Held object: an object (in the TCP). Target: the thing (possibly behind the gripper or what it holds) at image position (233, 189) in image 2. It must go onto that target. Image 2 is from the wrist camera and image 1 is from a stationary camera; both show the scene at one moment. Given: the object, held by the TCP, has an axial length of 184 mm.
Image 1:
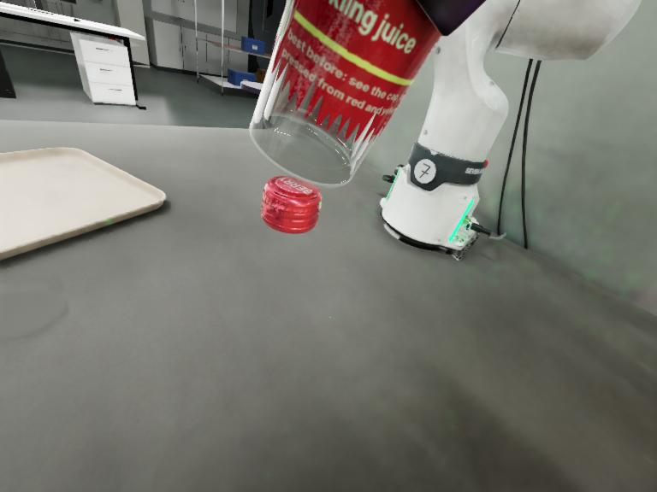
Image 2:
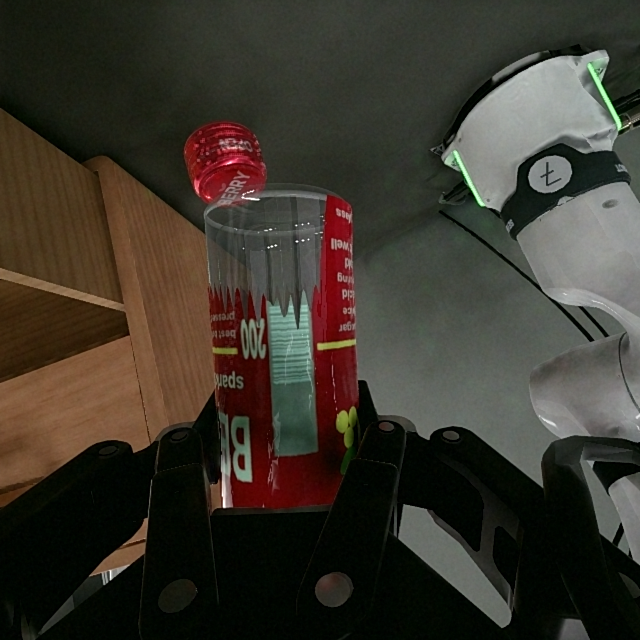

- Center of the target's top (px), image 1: [294, 184]
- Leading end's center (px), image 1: [302, 155]
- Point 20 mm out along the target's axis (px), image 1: [301, 141]
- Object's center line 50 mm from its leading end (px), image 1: [352, 45]
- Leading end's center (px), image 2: [278, 205]
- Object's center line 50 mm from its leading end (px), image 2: [285, 339]
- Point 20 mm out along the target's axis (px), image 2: [247, 237]
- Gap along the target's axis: 10.1 mm
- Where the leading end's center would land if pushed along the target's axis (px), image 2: [270, 182]
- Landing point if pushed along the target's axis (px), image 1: [298, 174]

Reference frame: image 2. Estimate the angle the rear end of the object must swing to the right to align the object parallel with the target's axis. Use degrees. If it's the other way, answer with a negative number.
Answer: 14

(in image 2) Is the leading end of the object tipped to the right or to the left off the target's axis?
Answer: Right

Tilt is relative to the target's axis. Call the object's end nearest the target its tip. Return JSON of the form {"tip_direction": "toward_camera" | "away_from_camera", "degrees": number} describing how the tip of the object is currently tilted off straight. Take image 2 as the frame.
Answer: {"tip_direction": "toward_camera", "degrees": 13}

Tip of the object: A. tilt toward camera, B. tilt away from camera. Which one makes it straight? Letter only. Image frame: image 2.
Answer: B

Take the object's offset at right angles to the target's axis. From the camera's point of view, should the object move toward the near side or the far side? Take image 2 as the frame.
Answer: Toward the near side.

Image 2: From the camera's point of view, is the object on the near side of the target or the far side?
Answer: The far side.

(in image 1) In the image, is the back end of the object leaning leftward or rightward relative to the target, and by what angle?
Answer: Rightward, 13°
